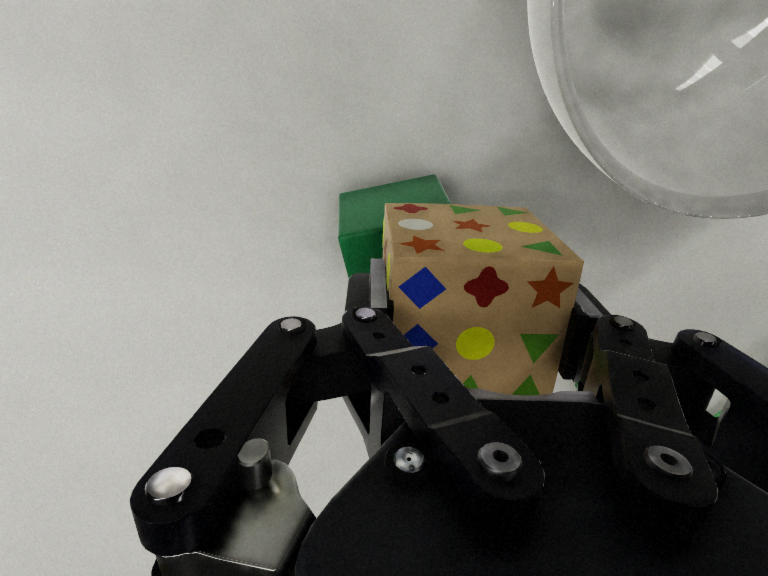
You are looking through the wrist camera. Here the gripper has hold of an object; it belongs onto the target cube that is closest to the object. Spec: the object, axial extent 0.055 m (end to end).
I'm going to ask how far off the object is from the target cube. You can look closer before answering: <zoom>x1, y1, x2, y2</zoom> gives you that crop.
<zoom>210, 70, 590, 450</zoom>
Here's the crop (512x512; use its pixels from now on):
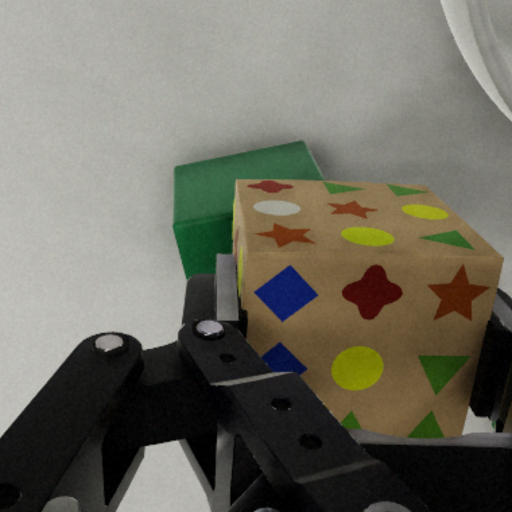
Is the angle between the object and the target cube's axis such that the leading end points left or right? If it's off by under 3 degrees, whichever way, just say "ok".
ok
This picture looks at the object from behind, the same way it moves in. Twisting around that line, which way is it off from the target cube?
Clockwise.
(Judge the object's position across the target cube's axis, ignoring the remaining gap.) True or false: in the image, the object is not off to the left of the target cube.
True
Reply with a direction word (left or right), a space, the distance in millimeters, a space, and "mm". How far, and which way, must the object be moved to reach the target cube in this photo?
left 17.6 mm
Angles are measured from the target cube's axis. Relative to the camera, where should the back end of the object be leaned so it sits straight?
Away from the camera
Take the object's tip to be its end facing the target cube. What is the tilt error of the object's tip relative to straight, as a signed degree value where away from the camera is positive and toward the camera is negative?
+6°
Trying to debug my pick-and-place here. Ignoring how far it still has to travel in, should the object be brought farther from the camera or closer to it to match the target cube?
Farther
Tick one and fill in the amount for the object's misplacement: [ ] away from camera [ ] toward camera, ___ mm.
Toward camera, 4.0 mm
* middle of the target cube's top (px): (265, 278)
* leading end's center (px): (321, 267)
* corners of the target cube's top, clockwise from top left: (170, 225), (333, 192), (348, 325), (205, 353)
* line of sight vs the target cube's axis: 31 degrees
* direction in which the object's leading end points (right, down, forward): [-0.02, -0.44, 0.90]
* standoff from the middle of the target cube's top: 9.9 mm
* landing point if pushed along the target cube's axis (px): (315, 251)
